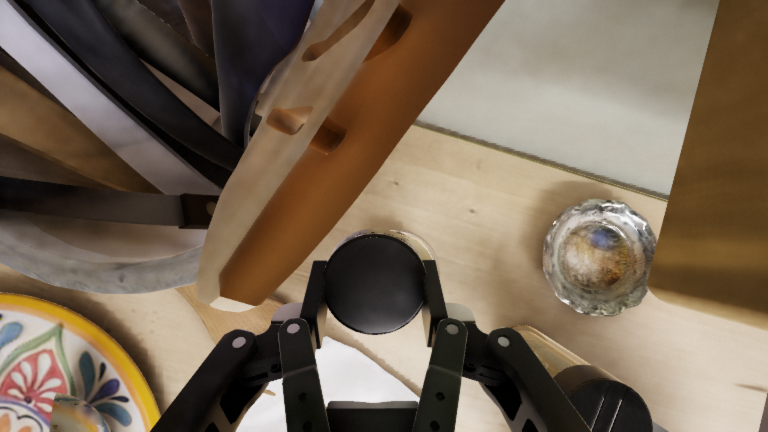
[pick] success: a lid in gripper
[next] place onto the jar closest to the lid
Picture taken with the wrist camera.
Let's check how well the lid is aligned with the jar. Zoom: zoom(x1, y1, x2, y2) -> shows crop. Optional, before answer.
zoom(260, 160, 500, 400)
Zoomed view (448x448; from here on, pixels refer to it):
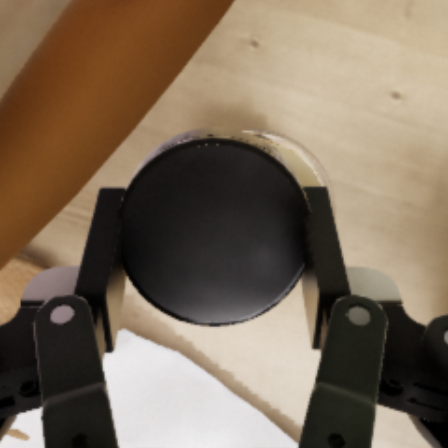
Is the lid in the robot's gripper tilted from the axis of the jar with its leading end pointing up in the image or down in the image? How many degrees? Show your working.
Leading end at [215, 218]
10 mm back along its center line: [214, 231]
If it were straight, that would be at [215, 223]
The difference has a component of 7.2 px down in the image
At about 3.91 px/mm, that's 7.2 / 3.91 = 1.8 mm
Its tail end leans asin(1.8 / 10) = 10° that way, so its leading end points up in the image
Final answer: Up, 10°
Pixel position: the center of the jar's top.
[257, 212]
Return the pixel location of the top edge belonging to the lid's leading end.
[214, 126]
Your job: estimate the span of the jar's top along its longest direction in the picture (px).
159 px
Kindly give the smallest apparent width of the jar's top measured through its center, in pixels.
154 px
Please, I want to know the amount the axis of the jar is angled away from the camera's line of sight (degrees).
9°
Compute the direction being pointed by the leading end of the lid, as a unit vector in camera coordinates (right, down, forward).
[-0.01, -0.15, 0.99]
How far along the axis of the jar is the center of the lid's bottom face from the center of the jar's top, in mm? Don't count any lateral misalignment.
Can't tell exactly from nearly end-on: roughly 0 to 16 mm. A look from the side would settle it.
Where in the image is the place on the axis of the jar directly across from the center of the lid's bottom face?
[260, 217]
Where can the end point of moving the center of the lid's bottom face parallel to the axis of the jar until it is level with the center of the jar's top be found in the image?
[215, 213]
